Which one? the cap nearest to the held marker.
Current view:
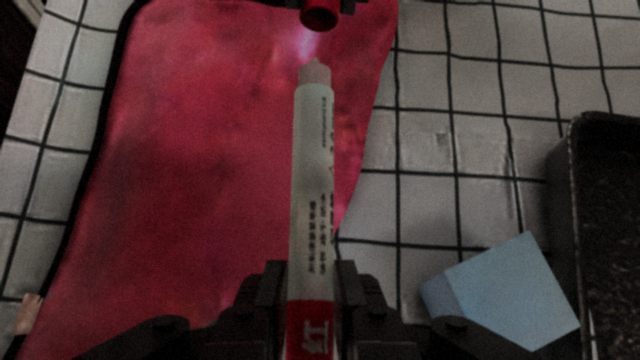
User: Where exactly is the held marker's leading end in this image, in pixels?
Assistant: (314, 58)
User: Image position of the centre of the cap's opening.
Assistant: (319, 19)
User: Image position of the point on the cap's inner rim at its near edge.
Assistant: (320, 8)
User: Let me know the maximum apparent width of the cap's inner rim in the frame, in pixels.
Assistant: 34 px
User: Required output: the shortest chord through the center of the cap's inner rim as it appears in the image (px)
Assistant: 23 px
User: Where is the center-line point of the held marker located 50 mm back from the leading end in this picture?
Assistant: (312, 178)
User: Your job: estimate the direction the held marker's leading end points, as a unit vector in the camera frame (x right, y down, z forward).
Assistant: [0.01, -0.95, 0.32]
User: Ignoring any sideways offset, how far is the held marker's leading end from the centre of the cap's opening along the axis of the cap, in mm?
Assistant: 19 mm
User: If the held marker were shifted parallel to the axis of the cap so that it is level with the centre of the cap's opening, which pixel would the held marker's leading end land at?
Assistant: (319, 19)
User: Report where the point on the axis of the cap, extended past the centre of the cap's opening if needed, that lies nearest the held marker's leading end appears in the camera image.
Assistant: (314, 59)
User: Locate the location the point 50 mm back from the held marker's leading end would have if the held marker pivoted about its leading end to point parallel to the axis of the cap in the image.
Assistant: (301, 176)
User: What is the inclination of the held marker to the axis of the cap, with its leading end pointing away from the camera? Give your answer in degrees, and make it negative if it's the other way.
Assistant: -1.1
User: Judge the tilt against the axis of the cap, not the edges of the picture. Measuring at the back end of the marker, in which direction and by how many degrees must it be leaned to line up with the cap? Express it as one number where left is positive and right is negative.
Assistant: +4.8°
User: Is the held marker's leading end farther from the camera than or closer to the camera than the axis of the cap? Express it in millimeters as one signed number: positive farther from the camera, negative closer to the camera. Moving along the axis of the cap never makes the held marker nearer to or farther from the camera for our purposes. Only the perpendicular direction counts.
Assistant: -1
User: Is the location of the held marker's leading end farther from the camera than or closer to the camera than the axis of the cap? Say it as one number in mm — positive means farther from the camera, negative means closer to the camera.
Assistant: -1
